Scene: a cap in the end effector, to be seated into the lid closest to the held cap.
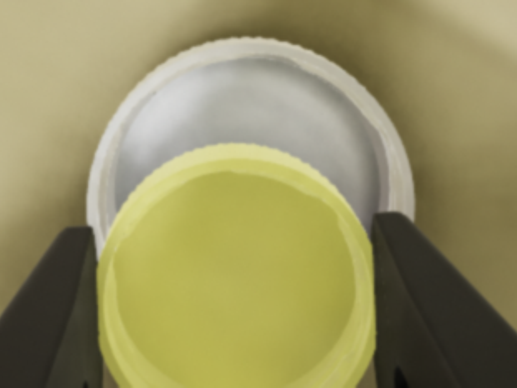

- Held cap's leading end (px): [235, 272]
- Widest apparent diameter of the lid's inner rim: 312 px
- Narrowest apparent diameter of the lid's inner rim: 305 px
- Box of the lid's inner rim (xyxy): [95, 52, 406, 361]
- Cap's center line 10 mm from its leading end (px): [238, 301]
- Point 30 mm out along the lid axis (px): [266, 285]
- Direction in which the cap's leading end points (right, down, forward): [-0.01, -0.03, 1.00]
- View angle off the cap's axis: 17 degrees
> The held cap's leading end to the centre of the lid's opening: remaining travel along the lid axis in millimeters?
Unclear when looking along the axis: probably 1 to 15 mm. A side view would settle it.
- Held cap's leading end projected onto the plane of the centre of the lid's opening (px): [232, 248]
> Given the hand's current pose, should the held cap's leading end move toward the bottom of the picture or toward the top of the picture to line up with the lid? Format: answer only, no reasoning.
Up
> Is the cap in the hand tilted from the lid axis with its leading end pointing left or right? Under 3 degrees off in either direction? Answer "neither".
neither
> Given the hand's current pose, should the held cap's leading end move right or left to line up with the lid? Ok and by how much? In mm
Right, 2.2 mm
